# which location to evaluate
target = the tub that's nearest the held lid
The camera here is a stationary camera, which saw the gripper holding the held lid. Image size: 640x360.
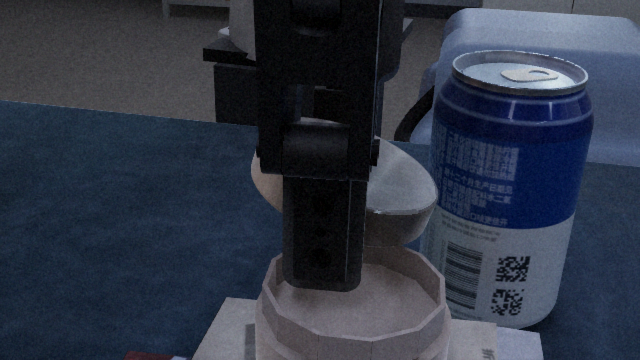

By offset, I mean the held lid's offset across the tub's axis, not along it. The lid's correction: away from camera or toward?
Toward the camera.

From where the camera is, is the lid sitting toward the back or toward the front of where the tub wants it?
back

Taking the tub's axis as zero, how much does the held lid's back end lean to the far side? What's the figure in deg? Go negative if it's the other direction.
-0.2

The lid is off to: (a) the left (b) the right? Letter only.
a

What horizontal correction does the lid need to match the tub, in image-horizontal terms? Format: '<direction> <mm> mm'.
right 6 mm
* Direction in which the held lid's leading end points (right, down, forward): [-0.31, 0.85, 0.44]
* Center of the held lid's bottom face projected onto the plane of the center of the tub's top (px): (337,222)
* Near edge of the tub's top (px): (353,340)
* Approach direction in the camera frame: [-0.03, 0.90, 0.44]
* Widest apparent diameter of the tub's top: 184 px
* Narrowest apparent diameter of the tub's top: 104 px
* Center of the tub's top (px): (355,280)
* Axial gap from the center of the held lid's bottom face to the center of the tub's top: 10 mm
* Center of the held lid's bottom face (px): (338,194)
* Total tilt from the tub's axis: 16.6 deg
